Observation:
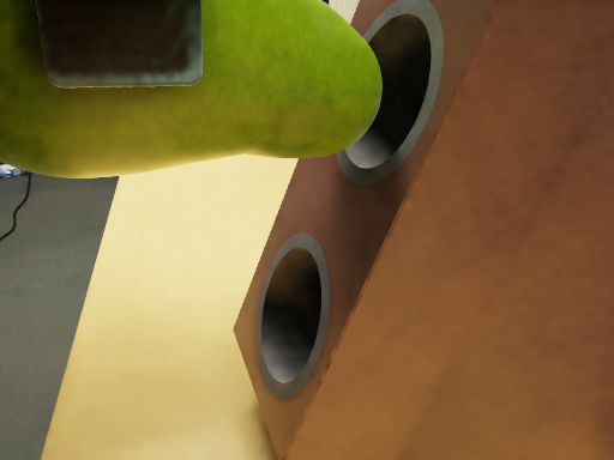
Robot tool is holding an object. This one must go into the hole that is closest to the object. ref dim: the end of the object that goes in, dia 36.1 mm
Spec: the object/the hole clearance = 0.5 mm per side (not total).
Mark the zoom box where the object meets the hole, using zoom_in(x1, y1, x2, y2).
zoom_in(100, 0, 430, 330)
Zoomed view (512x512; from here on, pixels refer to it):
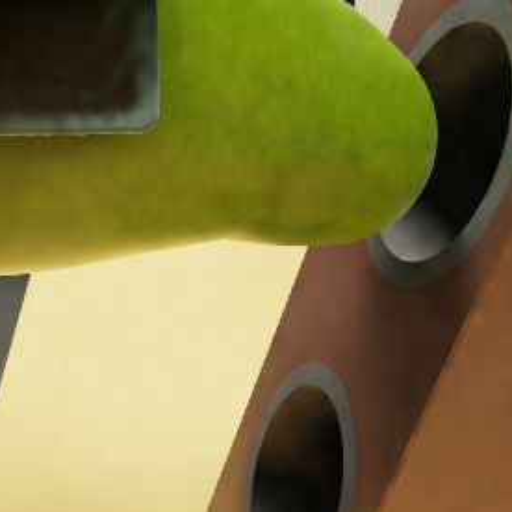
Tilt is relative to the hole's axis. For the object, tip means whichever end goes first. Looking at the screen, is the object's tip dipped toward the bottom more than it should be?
Yes
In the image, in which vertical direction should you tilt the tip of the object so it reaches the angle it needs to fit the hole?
Up
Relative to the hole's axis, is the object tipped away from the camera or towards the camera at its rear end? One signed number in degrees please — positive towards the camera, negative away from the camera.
+1
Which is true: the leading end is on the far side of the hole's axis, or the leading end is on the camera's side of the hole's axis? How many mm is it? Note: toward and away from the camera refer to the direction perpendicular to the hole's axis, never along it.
0.2 mm to the far side
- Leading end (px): (414, 168)
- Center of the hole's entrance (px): (437, 142)
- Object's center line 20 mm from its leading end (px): (300, 125)
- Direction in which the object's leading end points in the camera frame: [0.86, 0.22, 0.46]
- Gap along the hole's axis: 2.3 mm
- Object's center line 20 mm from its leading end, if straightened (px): (297, 132)
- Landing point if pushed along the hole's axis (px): (426, 172)
